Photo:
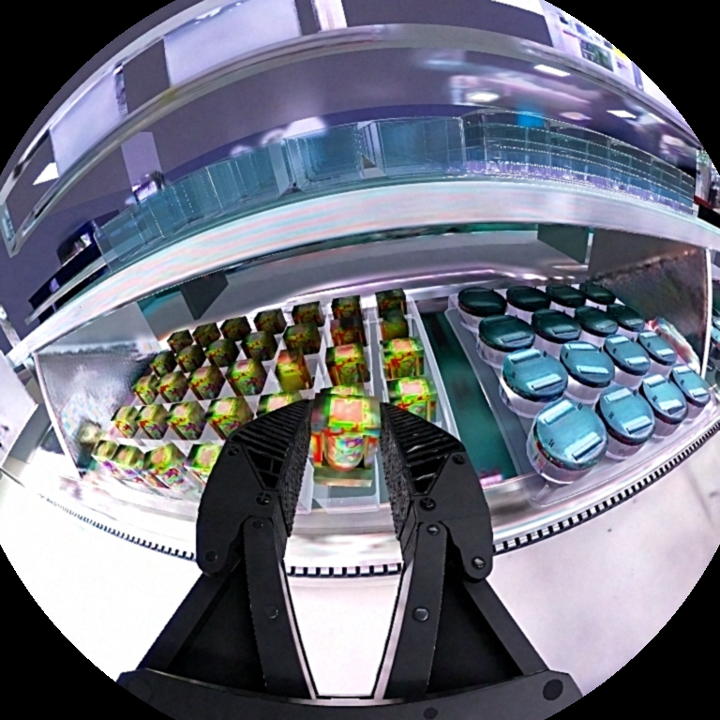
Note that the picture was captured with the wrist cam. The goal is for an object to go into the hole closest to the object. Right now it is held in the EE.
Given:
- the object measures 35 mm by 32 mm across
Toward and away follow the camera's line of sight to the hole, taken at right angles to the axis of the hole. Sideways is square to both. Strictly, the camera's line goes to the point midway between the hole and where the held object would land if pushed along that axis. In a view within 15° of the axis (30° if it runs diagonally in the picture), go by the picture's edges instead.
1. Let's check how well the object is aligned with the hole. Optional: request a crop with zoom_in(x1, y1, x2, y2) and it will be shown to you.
zoom_in(270, 390, 420, 540)
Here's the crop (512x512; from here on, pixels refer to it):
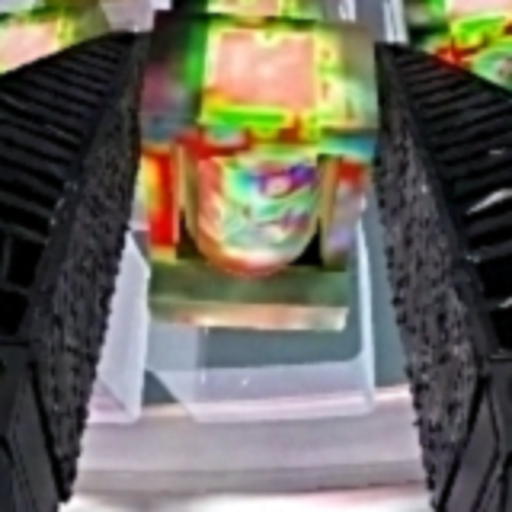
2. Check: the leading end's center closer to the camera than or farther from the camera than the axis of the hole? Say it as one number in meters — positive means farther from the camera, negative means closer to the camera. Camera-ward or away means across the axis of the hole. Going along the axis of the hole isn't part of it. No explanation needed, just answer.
0.0003
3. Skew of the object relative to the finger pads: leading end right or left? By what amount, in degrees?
1 degree left
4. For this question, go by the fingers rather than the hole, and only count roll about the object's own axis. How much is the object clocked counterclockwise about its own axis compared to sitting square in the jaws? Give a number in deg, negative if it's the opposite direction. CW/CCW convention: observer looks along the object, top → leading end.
-1
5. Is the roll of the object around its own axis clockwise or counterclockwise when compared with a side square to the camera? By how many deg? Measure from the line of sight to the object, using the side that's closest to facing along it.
1 degree counterclockwise
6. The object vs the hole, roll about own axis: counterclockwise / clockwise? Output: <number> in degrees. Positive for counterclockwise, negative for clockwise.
0
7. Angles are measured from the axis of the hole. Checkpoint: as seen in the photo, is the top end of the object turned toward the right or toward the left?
right
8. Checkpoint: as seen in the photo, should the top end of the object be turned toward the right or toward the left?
left
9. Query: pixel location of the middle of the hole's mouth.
[251, 269]
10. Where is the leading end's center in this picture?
[248, 252]
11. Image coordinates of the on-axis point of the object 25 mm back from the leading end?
[253, 176]
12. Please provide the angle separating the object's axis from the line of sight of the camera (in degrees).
30
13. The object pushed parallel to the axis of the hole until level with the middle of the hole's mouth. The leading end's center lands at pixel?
[253, 266]
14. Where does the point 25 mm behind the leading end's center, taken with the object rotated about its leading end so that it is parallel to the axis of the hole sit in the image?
[215, 176]
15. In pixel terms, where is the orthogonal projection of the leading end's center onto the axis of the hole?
[245, 255]
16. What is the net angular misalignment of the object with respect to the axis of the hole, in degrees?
14
